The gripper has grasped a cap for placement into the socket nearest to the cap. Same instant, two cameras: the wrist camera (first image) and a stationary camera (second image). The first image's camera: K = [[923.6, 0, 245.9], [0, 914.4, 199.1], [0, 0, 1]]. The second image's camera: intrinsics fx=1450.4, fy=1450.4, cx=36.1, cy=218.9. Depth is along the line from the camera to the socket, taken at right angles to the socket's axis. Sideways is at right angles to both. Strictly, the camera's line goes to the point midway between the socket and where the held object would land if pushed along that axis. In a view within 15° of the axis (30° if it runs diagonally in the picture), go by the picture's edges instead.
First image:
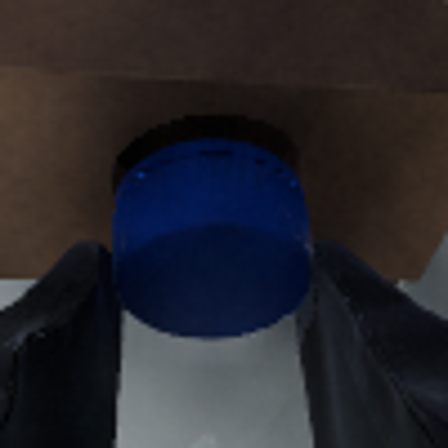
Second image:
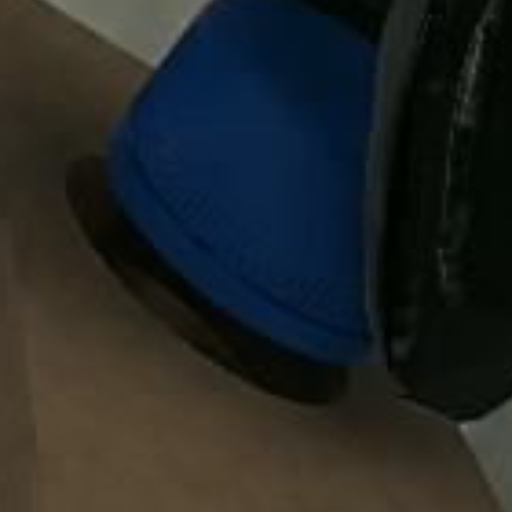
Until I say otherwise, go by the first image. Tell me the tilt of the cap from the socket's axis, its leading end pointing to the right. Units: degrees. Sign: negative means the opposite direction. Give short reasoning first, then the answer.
Leading end at (210, 207)
10 mm back along its center line: (212, 257)
If it were straight, that would be at (216, 260)
The difference has a component of 3.5 px to the left
At about 6.83 px/mm, that's 3.5 / 6.83 = 0.5 mm
Its tail end leans asin(0.5 / 10) = 3° that way, so its leading end points to the right
Answer: 3
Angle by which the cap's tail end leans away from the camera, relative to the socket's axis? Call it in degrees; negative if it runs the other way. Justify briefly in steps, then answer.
If it were straight, the cap would be seen about 53° from end-on
It's seen about 48° from end-on
Its tail end leans 53 - 48 = 5° nearer to the camera, so its leading end points further from the camera
Answer: -5
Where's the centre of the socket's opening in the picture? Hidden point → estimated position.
(208, 180)
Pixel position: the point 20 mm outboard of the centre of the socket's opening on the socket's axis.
(220, 287)
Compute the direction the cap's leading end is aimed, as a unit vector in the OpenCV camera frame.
[-0.05, -0.74, 0.67]
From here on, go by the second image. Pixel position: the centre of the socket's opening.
(209, 274)
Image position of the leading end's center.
(251, 235)
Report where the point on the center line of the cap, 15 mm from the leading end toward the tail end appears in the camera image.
(362, 98)
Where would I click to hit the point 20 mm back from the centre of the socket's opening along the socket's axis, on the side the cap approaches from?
(364, 94)
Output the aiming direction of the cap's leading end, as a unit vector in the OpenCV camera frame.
[-0.52, 0.72, 0.46]
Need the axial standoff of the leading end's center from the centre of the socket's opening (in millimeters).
4.9 mm
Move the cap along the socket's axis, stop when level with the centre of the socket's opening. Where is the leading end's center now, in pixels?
(214, 277)
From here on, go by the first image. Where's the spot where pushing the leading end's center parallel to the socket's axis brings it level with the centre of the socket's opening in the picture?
(207, 182)
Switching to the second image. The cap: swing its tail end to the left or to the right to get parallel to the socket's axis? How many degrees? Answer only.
right, 1 deg
